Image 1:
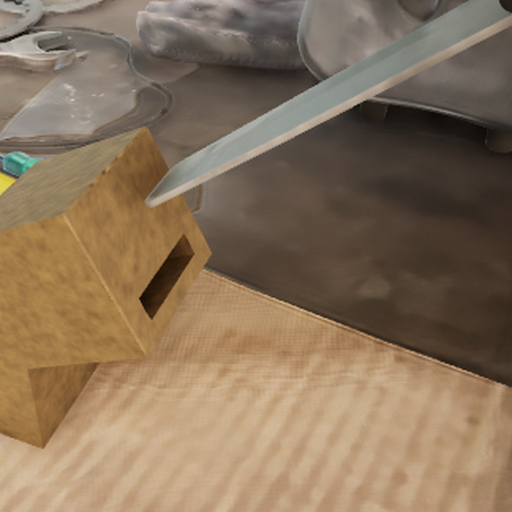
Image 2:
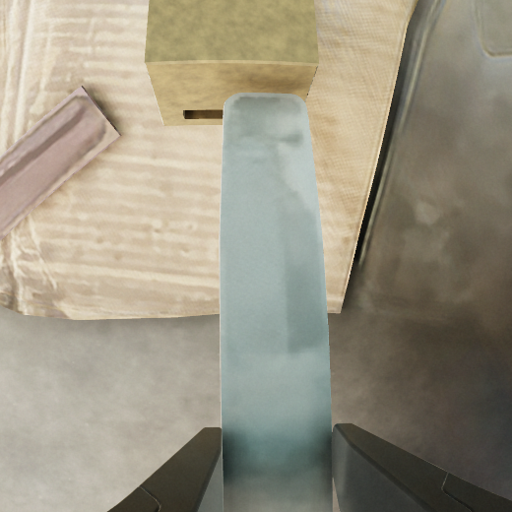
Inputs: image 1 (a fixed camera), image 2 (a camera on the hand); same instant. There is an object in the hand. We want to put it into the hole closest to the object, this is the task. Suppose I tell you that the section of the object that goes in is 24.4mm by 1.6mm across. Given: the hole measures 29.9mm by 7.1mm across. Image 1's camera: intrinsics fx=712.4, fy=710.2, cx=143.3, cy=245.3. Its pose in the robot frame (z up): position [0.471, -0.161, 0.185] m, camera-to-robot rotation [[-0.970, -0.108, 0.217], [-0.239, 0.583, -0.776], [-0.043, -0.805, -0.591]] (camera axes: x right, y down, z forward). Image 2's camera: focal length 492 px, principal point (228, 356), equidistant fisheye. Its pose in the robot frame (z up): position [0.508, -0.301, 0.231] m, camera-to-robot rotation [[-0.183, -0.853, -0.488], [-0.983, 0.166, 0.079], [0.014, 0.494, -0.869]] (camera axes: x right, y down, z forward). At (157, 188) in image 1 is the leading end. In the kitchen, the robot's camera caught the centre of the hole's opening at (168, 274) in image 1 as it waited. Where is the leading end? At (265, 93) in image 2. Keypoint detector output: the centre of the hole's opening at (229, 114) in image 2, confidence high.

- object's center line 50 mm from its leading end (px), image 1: (323, 99)
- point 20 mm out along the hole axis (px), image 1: (234, 263)
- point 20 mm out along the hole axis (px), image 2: (229, 171)
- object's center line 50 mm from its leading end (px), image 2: (273, 258)
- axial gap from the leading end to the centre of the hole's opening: 2.8 mm
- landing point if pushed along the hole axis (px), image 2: (265, 85)
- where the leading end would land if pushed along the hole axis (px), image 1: (149, 190)
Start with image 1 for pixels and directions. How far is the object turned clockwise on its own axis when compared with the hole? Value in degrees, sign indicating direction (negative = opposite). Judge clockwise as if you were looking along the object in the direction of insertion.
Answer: 1
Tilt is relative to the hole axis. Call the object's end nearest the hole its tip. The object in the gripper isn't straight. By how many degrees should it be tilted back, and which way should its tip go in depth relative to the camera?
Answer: 5°, tip toward the camera
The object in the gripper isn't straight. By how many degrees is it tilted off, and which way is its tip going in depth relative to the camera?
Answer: 5°, tip away from the camera
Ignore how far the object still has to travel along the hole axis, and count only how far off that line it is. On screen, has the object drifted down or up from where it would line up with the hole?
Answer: Up
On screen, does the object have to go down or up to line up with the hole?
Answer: Down
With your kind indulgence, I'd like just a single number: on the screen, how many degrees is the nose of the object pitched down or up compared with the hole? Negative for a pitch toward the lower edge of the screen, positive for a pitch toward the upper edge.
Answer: -10°
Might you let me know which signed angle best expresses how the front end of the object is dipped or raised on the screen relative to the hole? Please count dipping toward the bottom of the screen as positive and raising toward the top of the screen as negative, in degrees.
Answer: +10°
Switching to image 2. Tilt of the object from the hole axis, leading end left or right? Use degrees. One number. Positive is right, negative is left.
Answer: -1
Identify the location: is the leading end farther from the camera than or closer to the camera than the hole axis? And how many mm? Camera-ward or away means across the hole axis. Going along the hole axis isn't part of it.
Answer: closer, 19.9 mm
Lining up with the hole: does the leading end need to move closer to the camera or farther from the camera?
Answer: farther
